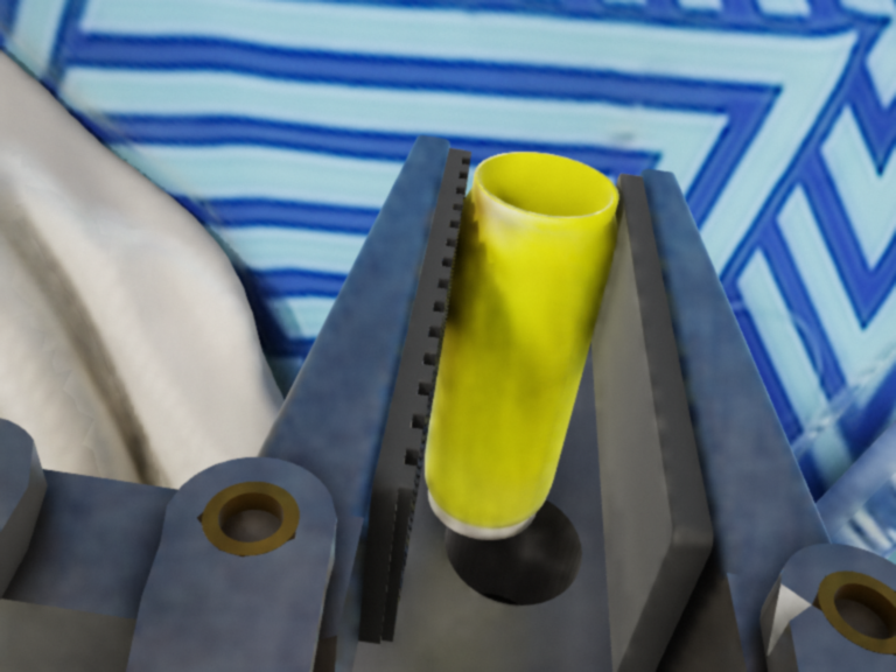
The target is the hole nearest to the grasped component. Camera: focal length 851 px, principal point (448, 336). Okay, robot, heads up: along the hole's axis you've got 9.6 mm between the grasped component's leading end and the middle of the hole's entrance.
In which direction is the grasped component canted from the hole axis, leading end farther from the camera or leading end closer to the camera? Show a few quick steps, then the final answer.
If it were straight, the grasped component would be seen about 39° from end-on
It's seen about 43° from end-on
Its back end leans 43 - 39 = 4° farther from the camera, so its leading end points closer to the camera
=> closer
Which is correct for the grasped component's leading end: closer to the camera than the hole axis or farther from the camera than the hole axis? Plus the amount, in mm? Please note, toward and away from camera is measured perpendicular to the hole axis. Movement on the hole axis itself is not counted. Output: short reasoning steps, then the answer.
Leading end at (482, 496), hole at (513, 543)
Gap along the axis ≈ 9.6 mm
Pushed straight in, it lands at (475, 531)
Its miss has a component of 2.3 px farther from the camera
Scale that way ≈ 4.77 px/mm
Offset = 2.3 / 4.77 = 0.5 mm
=> farther, 0.5 mm
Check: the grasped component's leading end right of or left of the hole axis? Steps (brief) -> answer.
Leading end at (482, 496), hole at (513, 543)
Gap along the axis ≈ 9.6 mm
Pushed straight in, it lands at (475, 531)
Its miss has a component of 39.7 px left
Scale that way ≈ 5.85 px/mm
Offset = 39.7 / 5.85 = 6.8 mm
=> left
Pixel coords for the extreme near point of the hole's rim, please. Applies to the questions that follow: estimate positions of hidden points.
(501, 602)
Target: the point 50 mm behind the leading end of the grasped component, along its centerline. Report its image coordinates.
(536, 233)
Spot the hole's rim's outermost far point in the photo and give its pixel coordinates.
(524, 490)
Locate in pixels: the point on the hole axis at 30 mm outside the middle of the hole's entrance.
(544, 423)
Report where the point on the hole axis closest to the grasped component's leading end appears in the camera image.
(522, 508)
